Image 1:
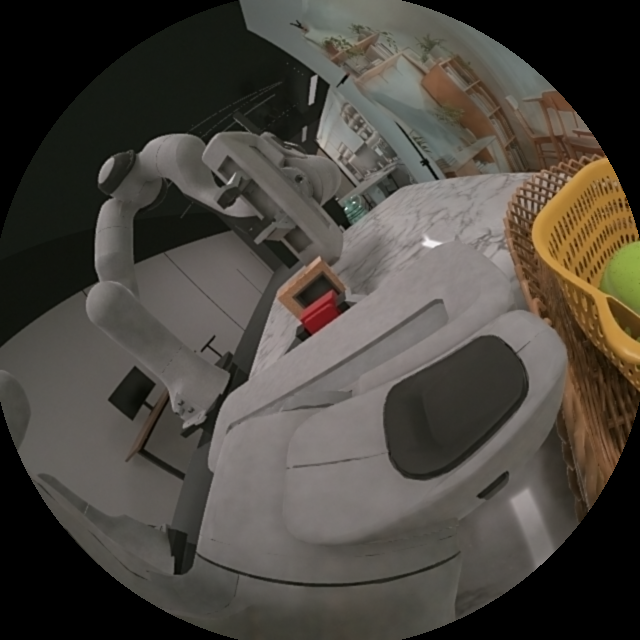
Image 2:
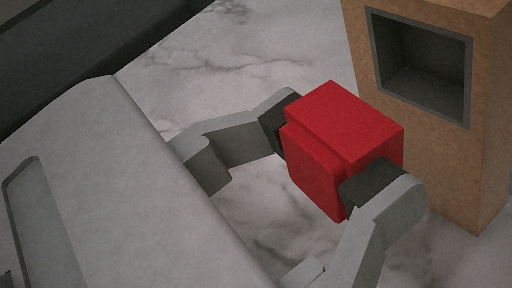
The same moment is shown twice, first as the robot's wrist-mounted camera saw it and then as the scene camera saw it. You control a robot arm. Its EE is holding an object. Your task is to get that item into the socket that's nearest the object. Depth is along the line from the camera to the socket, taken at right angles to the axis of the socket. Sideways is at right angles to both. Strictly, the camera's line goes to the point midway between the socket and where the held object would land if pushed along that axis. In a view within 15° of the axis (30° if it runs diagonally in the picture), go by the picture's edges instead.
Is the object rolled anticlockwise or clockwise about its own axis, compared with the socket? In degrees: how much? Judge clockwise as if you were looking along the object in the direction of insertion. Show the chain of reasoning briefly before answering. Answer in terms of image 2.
Across its leading end, its midline runs from (334, 114) to (403, 165)
Matched to the socket, that would run from (334, 115) to (403, 163)
So it's rolled about 2° clockwise
=> Clockwise, 2°
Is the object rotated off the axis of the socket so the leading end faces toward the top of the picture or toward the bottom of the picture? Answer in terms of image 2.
Down
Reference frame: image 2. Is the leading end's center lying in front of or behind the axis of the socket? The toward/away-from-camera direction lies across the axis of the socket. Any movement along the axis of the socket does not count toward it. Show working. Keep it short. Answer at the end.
Image 2: leading end at (366, 137), socket at (417, 68)
Image 1: leading end at (329, 314), socket at (320, 298)
Let g be the gap along the axis, d the offset away from image 2's camera, and s the offset downward in image 2
s ≈ 5.2 mm
In image 2 it looks 25.8 mm out along the axis: 0.81 g + 0.59 d - 0.01 s = 25.8
In image 1 it looks 14.3 mm out along the axis: 0.36 g + 0.93 d + 0.05 s = 14.3
Solving: g = 29.1 mm, d = 3.8 mm
=> Behind
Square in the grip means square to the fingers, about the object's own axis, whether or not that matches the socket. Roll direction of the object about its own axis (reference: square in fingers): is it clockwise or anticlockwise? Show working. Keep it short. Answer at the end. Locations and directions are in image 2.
Across its leading end, its midline runs from (334, 114) to (403, 165)
Square in the fingers, that would run from (334, 115) to (403, 163)
So it's rolled about 2° clockwise
=> Clockwise
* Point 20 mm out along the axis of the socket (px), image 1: (322, 306)
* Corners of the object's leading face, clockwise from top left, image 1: (303, 310), (332, 289), (355, 317), (326, 336)
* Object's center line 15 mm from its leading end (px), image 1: (328, 322)
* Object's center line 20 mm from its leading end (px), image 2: (318, 170)
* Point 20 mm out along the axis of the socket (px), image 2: (378, 104)
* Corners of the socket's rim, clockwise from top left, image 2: (370, 12), (465, 41), (463, 123), (381, 87)
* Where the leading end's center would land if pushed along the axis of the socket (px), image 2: (423, 83)
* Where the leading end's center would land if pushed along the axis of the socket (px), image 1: (326, 301)
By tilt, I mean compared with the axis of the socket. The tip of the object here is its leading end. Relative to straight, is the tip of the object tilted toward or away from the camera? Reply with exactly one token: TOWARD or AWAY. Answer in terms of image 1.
AWAY
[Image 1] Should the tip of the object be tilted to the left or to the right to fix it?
The tip should be tilted to the left.
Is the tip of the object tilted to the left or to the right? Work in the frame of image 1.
The tip is tilted to the right.
